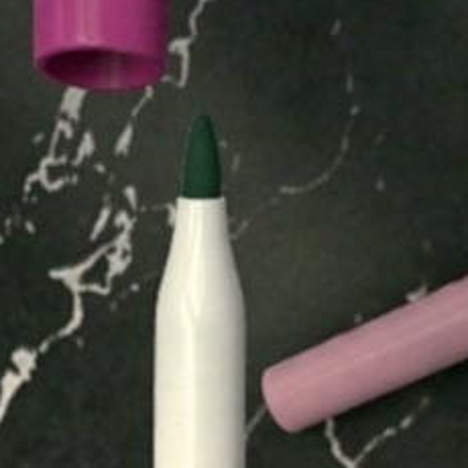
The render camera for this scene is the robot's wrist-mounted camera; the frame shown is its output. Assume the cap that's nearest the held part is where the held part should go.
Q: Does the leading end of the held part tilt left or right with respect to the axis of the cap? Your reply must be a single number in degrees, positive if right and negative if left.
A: -1

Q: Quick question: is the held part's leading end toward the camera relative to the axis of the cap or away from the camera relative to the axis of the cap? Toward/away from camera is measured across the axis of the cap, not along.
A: Away
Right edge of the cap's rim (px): (157, 72)
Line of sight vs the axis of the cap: 72 degrees
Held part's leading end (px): (202, 113)
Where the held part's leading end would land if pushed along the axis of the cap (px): (202, 87)
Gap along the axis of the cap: 2 mm
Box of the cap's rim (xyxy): [43, 49, 156, 88]

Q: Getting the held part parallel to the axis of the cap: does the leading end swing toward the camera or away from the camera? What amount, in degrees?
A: Away, 19 degrees

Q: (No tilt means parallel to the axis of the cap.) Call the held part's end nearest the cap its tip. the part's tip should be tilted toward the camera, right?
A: no
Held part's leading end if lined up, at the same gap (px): (100, 96)

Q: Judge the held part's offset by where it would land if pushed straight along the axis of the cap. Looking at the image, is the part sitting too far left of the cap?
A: No

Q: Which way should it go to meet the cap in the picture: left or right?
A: Left
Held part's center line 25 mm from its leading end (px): (200, 404)
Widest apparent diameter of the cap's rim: 114 px
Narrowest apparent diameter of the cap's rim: 39 px
